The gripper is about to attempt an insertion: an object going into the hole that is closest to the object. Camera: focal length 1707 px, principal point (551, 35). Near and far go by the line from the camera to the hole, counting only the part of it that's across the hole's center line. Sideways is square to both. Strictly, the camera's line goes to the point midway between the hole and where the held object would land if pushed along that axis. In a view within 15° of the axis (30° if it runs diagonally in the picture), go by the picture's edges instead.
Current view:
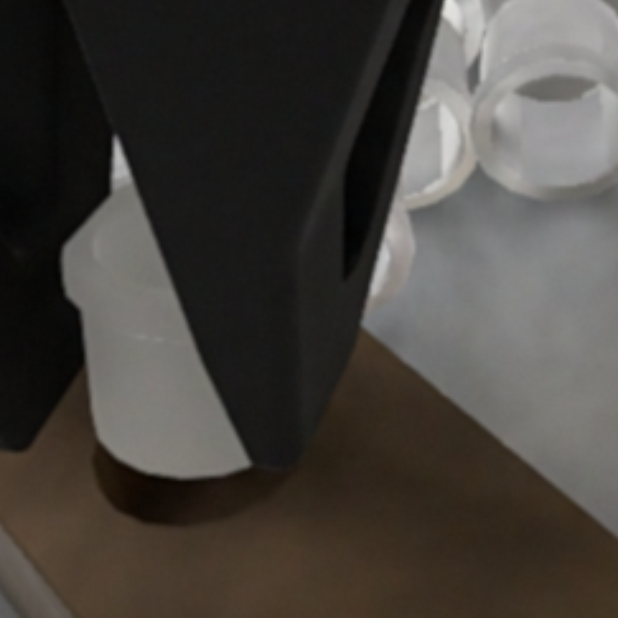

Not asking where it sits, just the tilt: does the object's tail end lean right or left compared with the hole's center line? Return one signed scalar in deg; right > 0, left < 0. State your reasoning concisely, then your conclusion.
Leading end at (201, 412)
10 mm back along its center line: (197, 308)
If it were straight, that would be at (172, 322)
The difference has a component of 28.5 px right
At about 13.32 px/mm, that's 28.5 / 13.32 = 2.1 mm
Its tail end leans asin(2.1 / 10) = 12° that way, so its leading end points left
Final answer: 12

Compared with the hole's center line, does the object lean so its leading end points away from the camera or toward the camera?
toward
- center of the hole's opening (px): (203, 436)
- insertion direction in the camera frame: [0.11, 0.82, 0.56]
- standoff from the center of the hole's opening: 2.7 mm
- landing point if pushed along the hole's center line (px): (209, 435)
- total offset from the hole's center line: 0.4 mm
